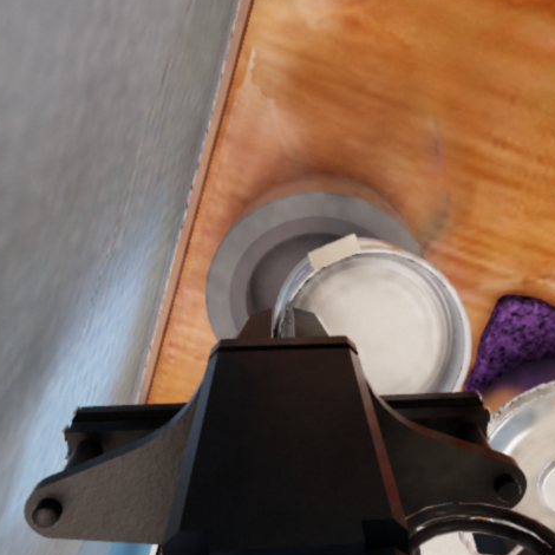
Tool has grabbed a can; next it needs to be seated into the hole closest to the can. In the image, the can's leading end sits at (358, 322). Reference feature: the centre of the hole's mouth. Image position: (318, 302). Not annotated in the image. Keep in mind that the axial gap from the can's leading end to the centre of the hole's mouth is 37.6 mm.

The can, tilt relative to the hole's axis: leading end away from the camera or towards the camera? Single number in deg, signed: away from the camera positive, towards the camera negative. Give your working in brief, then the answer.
Leading end at (358, 322)
30 mm back along its center line: (372, 345)
If it were straight, that would be at (363, 366)
The difference has a component of 19.4 px towards the camera
At about 2.68 px/mm, that's 19.4 / 2.68 = 7.2 mm
Its rear end leans asin(7.2 / 30) = 14° that way, so its leading end points away from the camera
Final answer: 14
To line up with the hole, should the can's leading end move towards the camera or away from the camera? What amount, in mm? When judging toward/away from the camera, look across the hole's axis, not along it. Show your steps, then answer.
Leading end at (358, 322), hole at (318, 302)
Gap along the axis ≈ 37.6 mm
Pushed straight in, it lands at (354, 282)
Its miss has a component of 19.2 px towards the camera
Scale that way ≈ 2.01 px/mm
Offset = 19.2 / 2.01 = 9.6 mm
Final answer: away, 9.6 mm
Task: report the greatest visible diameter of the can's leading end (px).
171 px
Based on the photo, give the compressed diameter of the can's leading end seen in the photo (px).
166 px
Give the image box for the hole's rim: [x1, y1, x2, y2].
[245, 232, 392, 366]
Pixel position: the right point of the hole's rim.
(392, 300)
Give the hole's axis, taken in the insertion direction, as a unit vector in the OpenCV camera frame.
[0.02, -0.27, 0.96]
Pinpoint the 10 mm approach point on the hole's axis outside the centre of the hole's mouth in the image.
(318, 312)
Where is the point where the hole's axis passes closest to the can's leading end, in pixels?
(316, 345)
